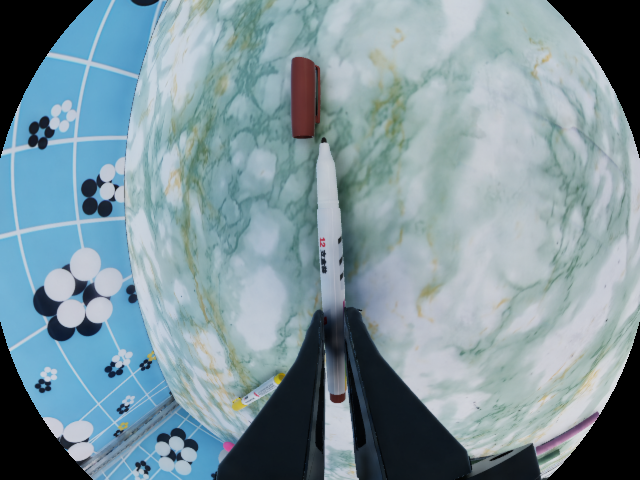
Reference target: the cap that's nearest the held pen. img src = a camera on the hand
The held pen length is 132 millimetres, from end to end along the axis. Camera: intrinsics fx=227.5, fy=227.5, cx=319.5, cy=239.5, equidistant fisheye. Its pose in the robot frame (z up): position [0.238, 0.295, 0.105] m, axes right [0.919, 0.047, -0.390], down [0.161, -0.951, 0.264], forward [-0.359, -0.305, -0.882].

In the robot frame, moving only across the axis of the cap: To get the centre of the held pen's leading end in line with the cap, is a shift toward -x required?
Yes

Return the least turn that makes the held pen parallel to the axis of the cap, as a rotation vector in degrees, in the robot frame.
[11, 1, -8]

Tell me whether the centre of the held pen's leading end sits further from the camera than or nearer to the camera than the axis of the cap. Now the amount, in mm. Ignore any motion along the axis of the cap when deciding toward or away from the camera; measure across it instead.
Can't tell exactly from this view: somewhere between 18.0 mm nearer and 4.0 mm nearer. A closer look or another angle would help.

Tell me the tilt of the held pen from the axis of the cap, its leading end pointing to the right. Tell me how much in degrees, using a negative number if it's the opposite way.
-3

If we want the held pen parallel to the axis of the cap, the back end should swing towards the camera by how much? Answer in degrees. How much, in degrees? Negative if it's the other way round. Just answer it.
-14

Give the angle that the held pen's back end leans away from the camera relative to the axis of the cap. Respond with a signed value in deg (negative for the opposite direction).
-14

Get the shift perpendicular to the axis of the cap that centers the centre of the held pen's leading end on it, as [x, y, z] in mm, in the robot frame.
[-11.2, -0.6, -1.8]

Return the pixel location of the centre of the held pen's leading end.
(323, 137)

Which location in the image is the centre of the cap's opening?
(303, 137)

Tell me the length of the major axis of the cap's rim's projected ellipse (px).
20

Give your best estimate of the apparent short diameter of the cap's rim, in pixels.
3

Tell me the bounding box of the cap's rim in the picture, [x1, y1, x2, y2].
[293, 135, 313, 138]

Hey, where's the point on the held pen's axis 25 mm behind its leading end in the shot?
(327, 191)

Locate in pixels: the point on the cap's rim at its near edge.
(302, 135)

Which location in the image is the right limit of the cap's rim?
(313, 137)

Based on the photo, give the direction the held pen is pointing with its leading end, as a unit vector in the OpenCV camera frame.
[-0.06, -1.00, -0.06]

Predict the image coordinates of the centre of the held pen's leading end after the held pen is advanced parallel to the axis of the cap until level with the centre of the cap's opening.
(323, 134)

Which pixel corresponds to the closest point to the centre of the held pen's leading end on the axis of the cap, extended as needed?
(303, 139)
